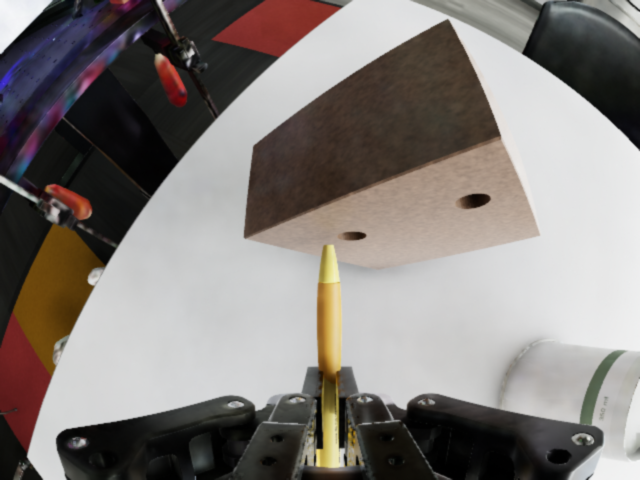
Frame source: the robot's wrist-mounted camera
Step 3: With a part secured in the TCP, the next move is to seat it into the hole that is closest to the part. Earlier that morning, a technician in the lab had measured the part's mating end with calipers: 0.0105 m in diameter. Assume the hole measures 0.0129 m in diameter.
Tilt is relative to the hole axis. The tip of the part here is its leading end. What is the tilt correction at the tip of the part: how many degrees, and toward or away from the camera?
14° away from the camera

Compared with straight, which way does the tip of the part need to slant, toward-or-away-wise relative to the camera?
Away from the camera

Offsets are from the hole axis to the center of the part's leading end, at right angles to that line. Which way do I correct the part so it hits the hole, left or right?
right

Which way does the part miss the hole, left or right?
left

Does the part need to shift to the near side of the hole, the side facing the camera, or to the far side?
far

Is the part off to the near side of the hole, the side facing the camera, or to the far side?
near
